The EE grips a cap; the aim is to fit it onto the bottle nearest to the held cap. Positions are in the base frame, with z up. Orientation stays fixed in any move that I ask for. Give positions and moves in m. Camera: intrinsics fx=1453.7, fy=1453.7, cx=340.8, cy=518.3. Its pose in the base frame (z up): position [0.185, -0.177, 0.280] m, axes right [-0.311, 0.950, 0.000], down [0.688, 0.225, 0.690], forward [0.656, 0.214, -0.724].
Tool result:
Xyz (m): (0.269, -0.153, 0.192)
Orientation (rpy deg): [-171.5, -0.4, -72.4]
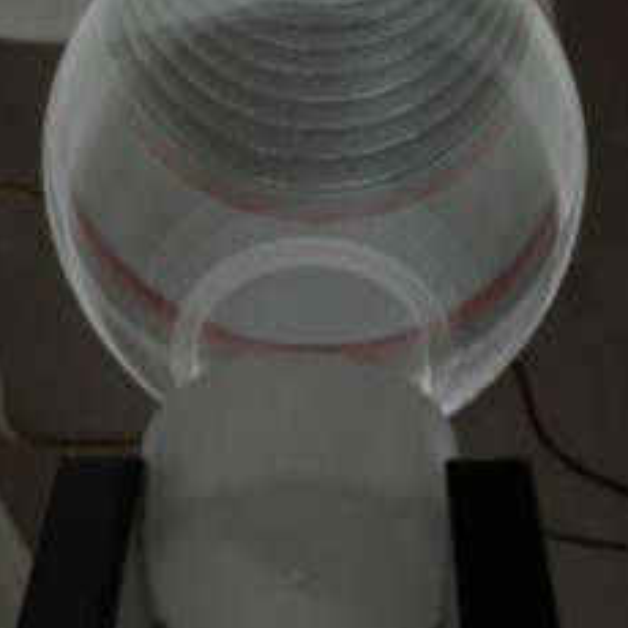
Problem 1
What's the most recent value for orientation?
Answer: [-171.5, -0.4, -72.4]

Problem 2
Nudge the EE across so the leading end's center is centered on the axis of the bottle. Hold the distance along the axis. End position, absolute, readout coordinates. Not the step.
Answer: (0.276, -0.150, 0.192)

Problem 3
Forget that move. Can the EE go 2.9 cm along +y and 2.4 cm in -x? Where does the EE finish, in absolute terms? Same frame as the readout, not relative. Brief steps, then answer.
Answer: Now at (0.269, -0.153, 0.192)
Move by (-0.024, 0.029, 0.000)
x: 0.269 - 0.024 = 0.245
y: -0.153 + 0.029 = -0.124
z: 0.192 + 0.000 = 0.192
=> (0.245, -0.124, 0.192)
